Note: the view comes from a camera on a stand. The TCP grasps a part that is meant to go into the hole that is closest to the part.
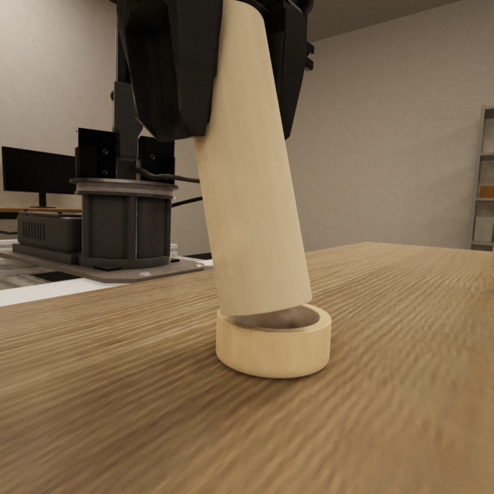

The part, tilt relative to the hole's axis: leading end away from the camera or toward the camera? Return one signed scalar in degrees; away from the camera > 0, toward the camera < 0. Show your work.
If it were straight, the part would be seen about 74° from end-on
It's seen about 82° from end-on
Its tail end leans 82 - 74 = 8° away from the camera, so its leading end points toward the camera
Answer: -8

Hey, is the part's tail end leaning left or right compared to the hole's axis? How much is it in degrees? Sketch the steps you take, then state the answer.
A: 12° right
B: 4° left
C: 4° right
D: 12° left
Leading end at [266, 305]
50 mm back along its center line: [240, 151]
If it were straight, that would be at [272, 143]
The difference has a component of 32.8 px left
At about 3.21 px/mm, that's 32.8 / 3.21 = 10.2 mm
Its tail end leans asin(10.2 / 50) = 12° that way, so its leading end points right
Answer: D

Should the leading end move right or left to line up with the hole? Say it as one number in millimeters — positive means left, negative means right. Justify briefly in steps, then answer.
Leading end at [266, 305], hole at [273, 312]
Gap along the axis ≈ 6.7 mm
Pushed straight in, it lands at [265, 326]
Its miss has a component of 7.3 px left
Scale that way ≈ 2.95 px/mm
Offset = 7.3 / 2.95 = 2.5 mm
Answer: -2.5

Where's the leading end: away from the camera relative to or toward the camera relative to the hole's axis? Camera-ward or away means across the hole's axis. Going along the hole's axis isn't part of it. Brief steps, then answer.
Leading end at [266, 305], hole at [273, 312]
Gap along the axis ≈ 6.7 mm
Pushed straight in, it lands at [265, 326]
Its miss has a component of 13.9 px toward the camera
Scale that way ≈ 0.92 px/mm
Offset = 13.9 / 0.92 = 15.1 mm
Answer: toward
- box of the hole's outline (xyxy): [228, 300, 319, 328]
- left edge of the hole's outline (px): [228, 310]
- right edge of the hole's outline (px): [319, 315]
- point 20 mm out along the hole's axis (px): [275, 257]
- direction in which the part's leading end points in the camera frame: [0.16, 0.99, -0.04]
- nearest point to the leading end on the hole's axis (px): [274, 294]
